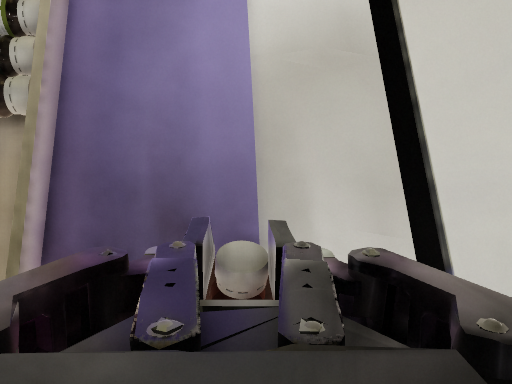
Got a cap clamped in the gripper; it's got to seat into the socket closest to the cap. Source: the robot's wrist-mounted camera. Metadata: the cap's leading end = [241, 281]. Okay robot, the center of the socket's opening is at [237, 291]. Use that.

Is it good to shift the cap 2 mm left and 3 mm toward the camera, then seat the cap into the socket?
Yes. It's already straight, so go ahead.
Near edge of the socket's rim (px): [236, 312]
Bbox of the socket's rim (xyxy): [209, 272, 265, 312]
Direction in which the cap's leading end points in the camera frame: [-0.04, 0.86, 0.51]
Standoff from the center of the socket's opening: 3 mm
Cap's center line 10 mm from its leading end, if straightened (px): [242, 263]
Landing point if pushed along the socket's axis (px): [241, 286]
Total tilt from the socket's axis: 1°
